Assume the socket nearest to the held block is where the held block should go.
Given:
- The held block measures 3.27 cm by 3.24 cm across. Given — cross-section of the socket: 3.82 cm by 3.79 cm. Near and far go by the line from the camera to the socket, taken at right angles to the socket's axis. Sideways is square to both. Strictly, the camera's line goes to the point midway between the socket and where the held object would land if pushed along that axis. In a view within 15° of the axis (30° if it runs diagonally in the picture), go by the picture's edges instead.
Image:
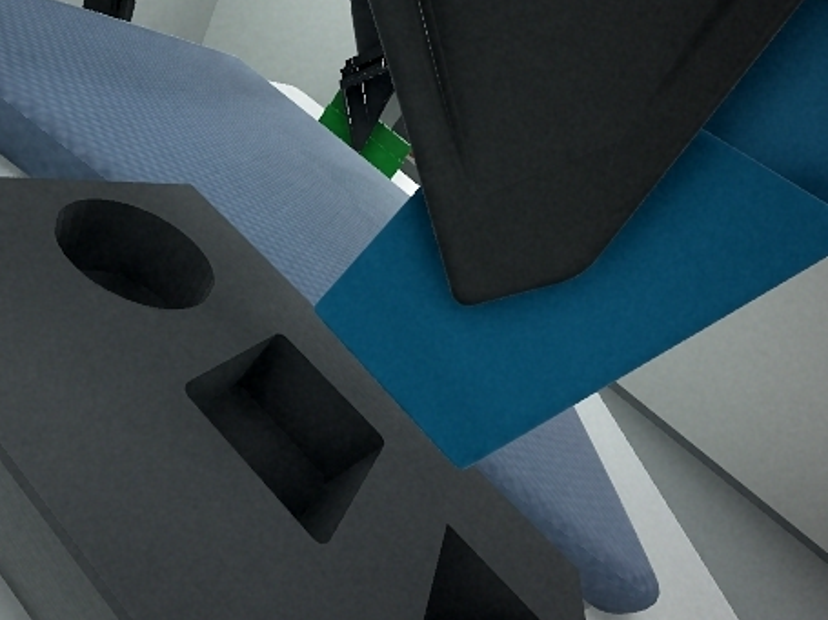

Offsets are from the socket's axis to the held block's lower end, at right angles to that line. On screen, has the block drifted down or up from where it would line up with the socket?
Down
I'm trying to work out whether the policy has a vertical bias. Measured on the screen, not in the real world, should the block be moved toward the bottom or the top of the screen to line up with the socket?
Top
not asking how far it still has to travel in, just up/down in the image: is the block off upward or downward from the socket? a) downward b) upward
a
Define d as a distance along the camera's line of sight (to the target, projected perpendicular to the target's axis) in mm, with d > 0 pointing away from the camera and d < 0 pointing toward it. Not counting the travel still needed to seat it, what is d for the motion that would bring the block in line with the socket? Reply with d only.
-5.0
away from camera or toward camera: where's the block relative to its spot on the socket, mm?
away from camera, 5.0 mm
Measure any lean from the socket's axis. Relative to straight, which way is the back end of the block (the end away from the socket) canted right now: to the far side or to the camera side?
Far side
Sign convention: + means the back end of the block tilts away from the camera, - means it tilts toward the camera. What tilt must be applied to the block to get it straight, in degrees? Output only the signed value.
-5
